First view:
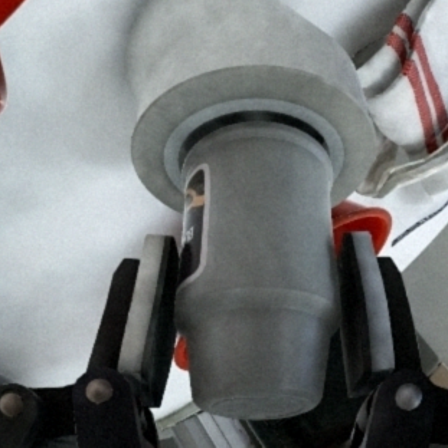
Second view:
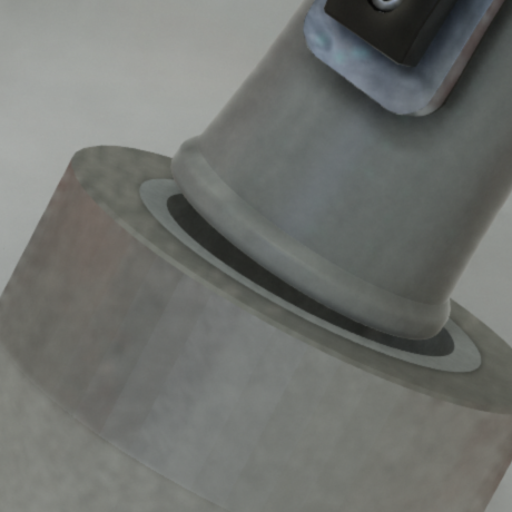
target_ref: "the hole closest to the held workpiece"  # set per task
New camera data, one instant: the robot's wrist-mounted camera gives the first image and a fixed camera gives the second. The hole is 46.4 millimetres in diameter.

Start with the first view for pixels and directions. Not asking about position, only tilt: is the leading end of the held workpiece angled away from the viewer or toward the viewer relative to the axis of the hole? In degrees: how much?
6° away
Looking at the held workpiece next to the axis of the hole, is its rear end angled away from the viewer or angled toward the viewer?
toward
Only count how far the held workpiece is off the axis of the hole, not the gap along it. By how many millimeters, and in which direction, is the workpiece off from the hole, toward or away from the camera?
3 mm away from the camera
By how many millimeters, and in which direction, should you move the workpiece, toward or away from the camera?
3 mm toward the camera
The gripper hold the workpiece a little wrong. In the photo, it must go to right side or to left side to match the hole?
Left side
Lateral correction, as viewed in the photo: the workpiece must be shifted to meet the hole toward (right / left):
Left
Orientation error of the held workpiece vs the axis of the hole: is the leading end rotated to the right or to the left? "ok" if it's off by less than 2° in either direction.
ok
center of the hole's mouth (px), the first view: (254, 165)
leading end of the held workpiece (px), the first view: (257, 176)
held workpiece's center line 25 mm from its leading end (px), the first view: (258, 242)
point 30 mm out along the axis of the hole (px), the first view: (256, 251)
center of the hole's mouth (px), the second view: (311, 274)
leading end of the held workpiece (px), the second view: (301, 251)
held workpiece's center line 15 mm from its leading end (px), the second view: (358, 165)
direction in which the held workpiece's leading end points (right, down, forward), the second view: [-0.55, 0.81, 0.22]
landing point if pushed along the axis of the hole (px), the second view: (294, 264)
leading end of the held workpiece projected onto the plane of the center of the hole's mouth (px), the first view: (257, 170)
